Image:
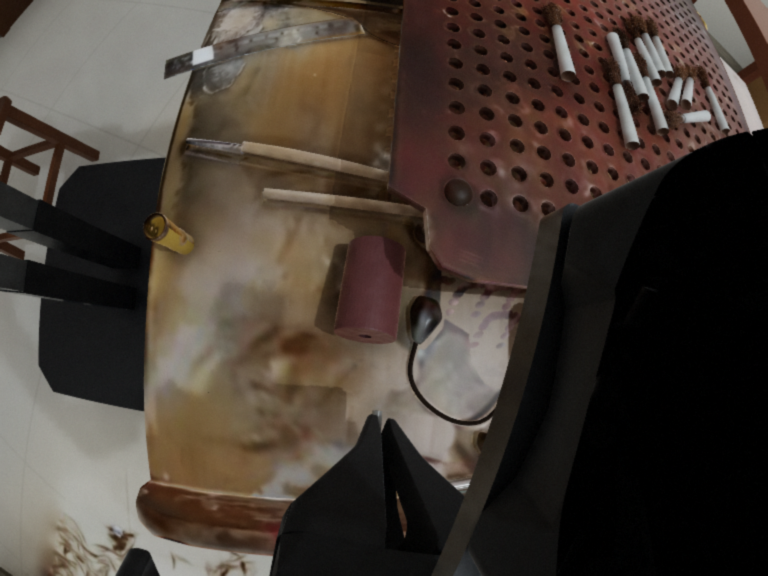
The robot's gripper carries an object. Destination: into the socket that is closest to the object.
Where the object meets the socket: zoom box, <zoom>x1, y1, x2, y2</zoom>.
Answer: <zoom>310, 290, 450, 430</zoom>
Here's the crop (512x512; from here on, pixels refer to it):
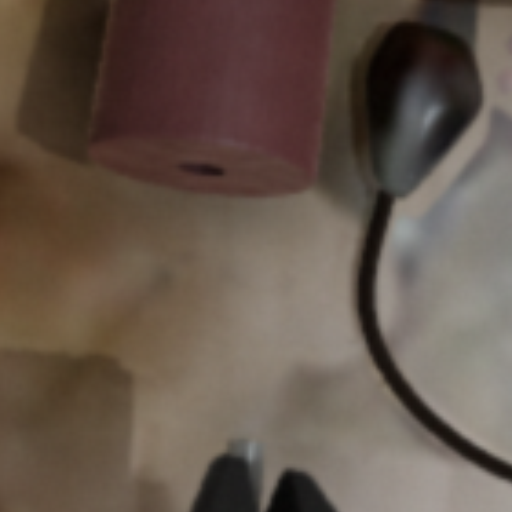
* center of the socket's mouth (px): (200, 169)
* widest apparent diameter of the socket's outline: 49 px
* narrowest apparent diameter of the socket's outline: 11 px

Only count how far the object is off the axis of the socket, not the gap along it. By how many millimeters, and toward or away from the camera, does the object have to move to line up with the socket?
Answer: 7.8 mm away from the camera.

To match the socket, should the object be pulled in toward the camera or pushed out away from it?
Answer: Pushed out
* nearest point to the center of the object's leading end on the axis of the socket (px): (165, 432)
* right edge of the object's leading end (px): (265, 442)
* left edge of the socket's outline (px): (176, 166)
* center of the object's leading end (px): (246, 441)
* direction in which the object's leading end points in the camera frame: [0.09, -0.95, 0.31]
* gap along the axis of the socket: 31.9 mm
